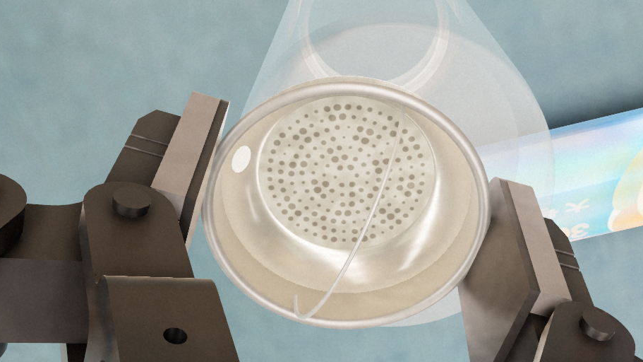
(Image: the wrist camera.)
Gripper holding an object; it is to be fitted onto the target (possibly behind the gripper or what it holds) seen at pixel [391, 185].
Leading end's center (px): [346, 175]
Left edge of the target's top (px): [229, 194]
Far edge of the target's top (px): [397, 328]
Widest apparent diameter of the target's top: 327 px
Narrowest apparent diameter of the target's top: 304 px
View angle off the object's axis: 29 degrees
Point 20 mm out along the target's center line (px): [396, 224]
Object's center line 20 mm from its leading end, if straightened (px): [345, 216]
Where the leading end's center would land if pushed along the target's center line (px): [346, 161]
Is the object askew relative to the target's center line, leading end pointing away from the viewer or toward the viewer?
Toward
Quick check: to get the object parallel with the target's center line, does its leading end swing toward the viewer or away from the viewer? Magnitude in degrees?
9 degrees away
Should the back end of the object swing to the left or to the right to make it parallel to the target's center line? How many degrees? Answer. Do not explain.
1 degree right
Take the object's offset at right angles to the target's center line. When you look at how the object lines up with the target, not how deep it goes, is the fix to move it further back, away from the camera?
Yes
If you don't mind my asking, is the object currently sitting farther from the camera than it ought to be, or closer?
closer
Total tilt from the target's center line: 9 degrees
